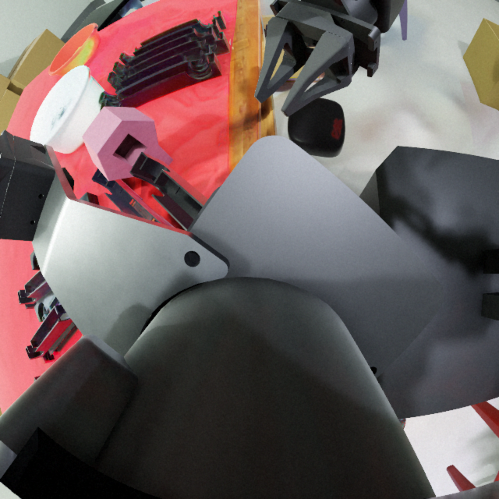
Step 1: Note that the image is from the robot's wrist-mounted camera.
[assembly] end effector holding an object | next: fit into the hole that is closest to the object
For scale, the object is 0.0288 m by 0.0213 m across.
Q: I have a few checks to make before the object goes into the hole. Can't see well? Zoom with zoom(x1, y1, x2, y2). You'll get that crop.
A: zoom(100, 110, 230, 240)
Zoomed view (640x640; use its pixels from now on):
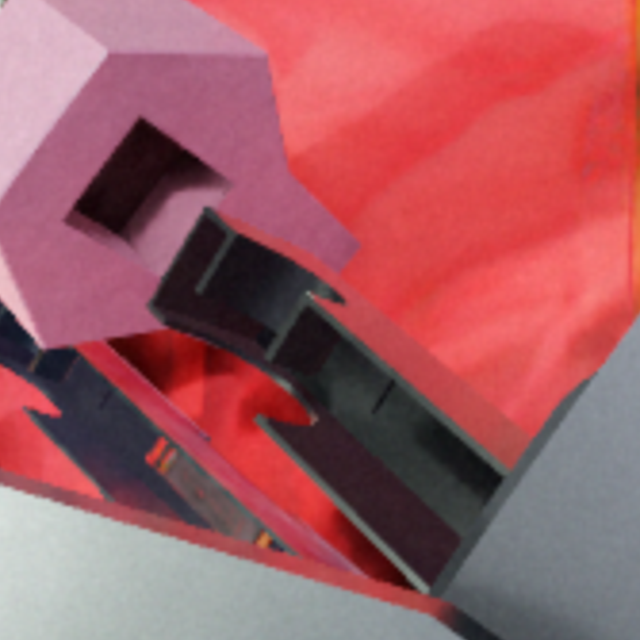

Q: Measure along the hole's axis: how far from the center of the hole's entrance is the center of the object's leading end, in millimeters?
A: 35.8 mm

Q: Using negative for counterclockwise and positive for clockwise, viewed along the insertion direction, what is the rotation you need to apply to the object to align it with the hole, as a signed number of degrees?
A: +7.9°

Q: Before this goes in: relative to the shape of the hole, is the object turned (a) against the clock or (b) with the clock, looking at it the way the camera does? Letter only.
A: a

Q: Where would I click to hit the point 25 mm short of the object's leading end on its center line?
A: [297, 340]

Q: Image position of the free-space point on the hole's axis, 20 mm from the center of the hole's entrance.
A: [198, 243]

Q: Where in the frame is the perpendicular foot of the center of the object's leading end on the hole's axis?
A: [239, 280]

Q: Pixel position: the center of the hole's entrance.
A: [151, 201]

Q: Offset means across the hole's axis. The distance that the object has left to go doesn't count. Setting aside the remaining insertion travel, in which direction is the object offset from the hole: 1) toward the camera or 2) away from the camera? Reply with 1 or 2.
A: 1

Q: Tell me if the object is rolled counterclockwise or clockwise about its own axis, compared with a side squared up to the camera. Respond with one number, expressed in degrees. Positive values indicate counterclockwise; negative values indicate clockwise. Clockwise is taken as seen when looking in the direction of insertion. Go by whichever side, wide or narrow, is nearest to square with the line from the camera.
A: +15.4

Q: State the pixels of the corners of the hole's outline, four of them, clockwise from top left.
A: [140, 115], [235, 184], [163, 278], [61, 221]

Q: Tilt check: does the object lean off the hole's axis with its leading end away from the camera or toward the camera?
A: away

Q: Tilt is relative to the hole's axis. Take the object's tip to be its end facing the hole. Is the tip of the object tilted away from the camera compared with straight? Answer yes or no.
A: yes

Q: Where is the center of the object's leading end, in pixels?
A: [230, 278]

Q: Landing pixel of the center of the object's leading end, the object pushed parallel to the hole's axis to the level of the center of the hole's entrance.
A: [142, 198]
